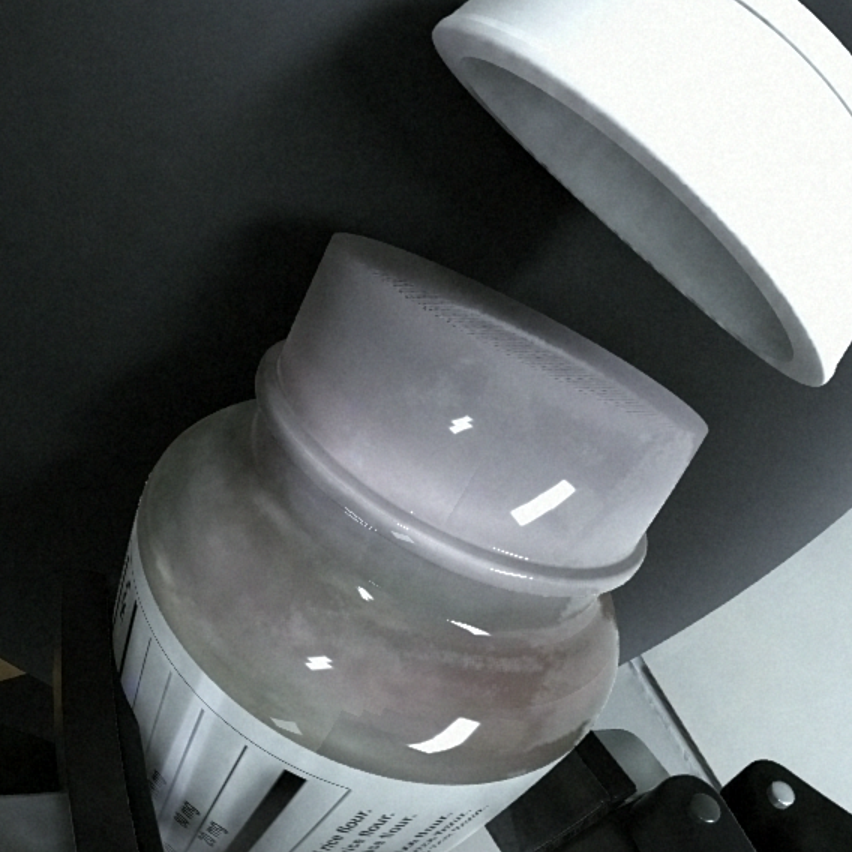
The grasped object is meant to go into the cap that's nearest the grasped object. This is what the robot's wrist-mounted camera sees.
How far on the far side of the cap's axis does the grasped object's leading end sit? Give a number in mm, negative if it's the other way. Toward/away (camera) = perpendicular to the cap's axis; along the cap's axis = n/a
1.6

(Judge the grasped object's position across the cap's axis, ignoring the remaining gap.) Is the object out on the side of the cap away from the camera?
Yes

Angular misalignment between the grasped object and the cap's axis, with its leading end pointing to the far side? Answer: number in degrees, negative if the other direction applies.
1

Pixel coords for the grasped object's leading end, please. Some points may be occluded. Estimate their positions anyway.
(525, 324)

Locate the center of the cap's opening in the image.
(625, 210)

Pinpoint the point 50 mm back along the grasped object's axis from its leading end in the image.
(315, 692)

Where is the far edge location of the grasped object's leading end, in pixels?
(537, 311)

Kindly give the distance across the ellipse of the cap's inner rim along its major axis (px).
449 px

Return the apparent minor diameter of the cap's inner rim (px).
69 px

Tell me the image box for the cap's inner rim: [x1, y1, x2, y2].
[460, 55, 794, 361]

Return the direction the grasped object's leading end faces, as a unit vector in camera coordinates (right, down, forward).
[0.44, -0.89, -0.15]

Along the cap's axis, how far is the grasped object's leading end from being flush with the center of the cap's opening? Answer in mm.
12.6 mm

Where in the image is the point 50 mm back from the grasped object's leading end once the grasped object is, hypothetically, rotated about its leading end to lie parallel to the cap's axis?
(230, 620)

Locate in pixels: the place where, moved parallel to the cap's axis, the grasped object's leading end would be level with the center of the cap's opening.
(625, 214)
